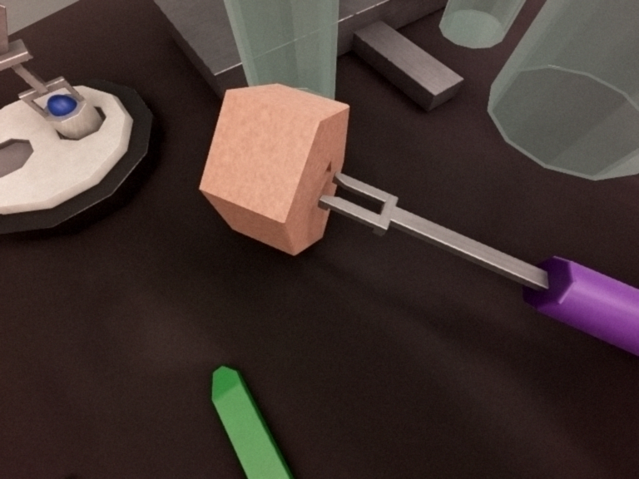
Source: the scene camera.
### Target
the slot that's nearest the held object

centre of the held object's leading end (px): (326, 188)
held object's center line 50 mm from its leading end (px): (478, 254)
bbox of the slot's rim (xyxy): [309, 159, 331, 210]
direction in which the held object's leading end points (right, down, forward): [-0.90, -0.42, 0.10]
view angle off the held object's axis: 81 degrees
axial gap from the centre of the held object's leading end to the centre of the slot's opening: 2.3 mm
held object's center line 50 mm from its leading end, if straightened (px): (488, 248)
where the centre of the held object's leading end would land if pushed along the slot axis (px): (320, 186)
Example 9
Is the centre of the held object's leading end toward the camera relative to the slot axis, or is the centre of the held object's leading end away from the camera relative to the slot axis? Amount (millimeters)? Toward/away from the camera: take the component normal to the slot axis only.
toward, 0.6 mm
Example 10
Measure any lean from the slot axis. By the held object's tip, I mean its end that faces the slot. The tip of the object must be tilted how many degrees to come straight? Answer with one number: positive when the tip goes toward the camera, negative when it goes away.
-4°
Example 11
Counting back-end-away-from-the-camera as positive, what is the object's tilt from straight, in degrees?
4 degrees
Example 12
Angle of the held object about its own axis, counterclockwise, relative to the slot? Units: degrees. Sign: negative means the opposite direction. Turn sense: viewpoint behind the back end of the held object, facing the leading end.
-12
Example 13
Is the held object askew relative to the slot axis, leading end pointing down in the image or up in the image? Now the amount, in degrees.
up, 3 degrees
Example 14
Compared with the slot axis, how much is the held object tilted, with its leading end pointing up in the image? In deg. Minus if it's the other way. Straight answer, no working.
3
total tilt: 5 degrees
